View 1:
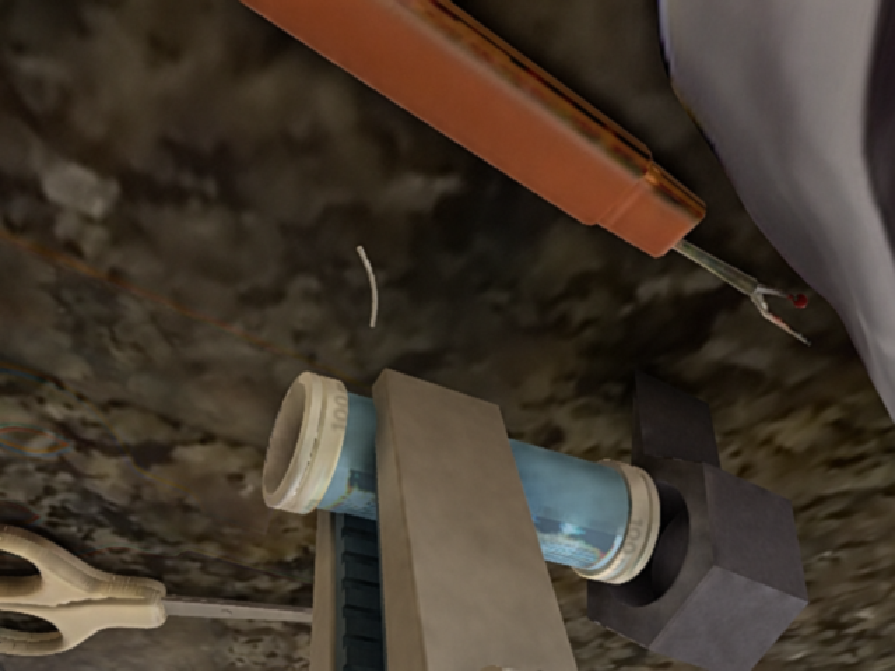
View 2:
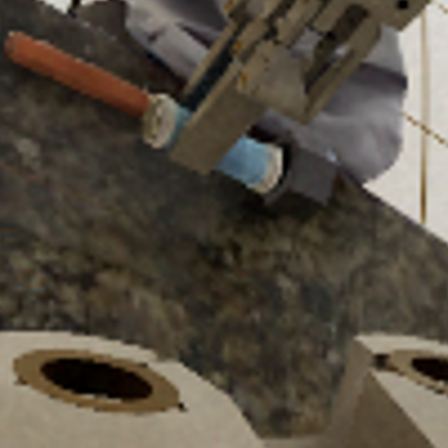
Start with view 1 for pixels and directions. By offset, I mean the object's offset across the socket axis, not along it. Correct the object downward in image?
Yes

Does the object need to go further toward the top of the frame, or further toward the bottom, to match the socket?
Further toward the bottom

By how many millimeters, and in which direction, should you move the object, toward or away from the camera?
3.2 mm toward the camera

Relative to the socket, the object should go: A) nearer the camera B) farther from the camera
A

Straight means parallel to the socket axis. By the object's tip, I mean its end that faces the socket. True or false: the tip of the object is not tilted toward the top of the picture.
False

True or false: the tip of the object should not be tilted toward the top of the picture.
True

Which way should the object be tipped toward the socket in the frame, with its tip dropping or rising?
dropping
